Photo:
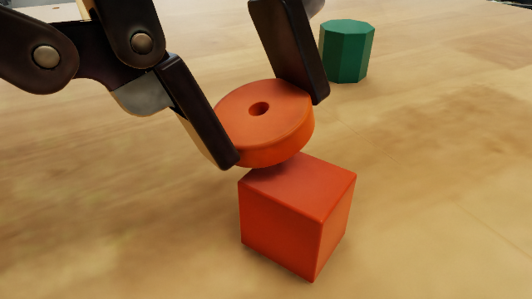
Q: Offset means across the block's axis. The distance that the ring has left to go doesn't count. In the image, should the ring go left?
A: No
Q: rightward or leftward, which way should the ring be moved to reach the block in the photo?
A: rightward
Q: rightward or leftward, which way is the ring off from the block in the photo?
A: leftward
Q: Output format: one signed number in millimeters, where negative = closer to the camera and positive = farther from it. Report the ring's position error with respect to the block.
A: 14.1
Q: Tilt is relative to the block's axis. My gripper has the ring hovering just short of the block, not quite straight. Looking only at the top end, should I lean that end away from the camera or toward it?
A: Away from the camera.
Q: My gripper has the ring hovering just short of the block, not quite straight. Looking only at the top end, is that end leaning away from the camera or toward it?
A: Toward the camera.
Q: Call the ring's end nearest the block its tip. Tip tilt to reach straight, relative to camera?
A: 10° toward the camera.
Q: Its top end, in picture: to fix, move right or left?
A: right
